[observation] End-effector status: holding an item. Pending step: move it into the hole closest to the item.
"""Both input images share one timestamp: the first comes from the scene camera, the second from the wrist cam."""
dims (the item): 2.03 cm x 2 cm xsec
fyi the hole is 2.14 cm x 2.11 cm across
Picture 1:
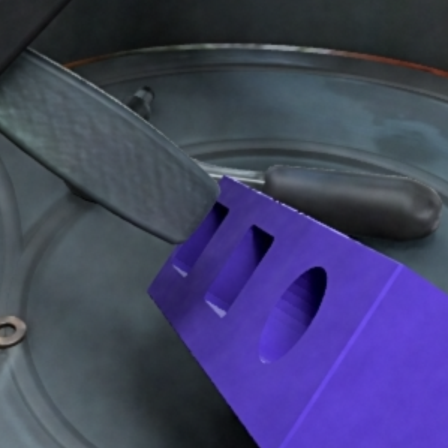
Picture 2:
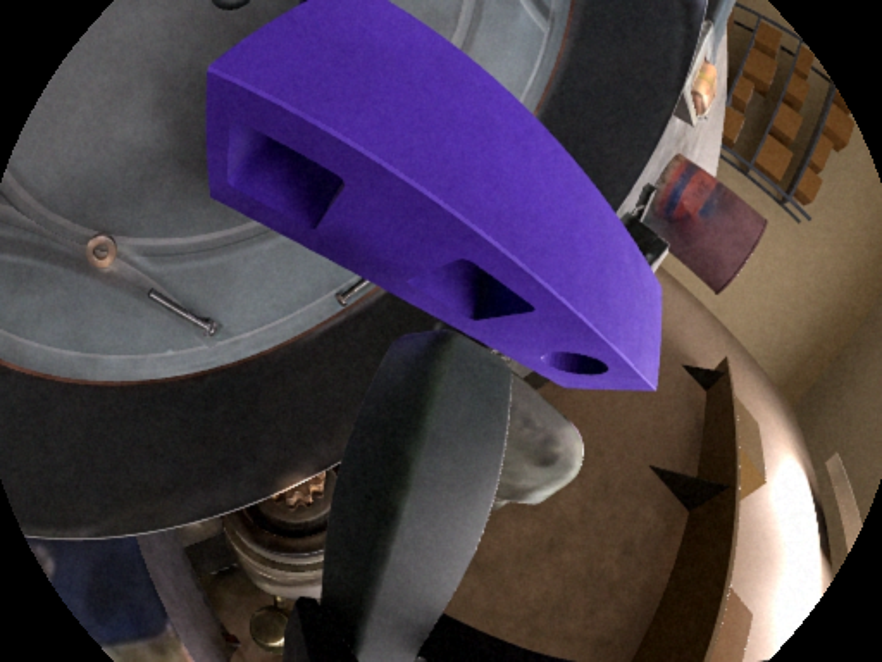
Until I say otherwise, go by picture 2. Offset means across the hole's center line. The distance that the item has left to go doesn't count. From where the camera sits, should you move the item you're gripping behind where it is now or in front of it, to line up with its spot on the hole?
Behind
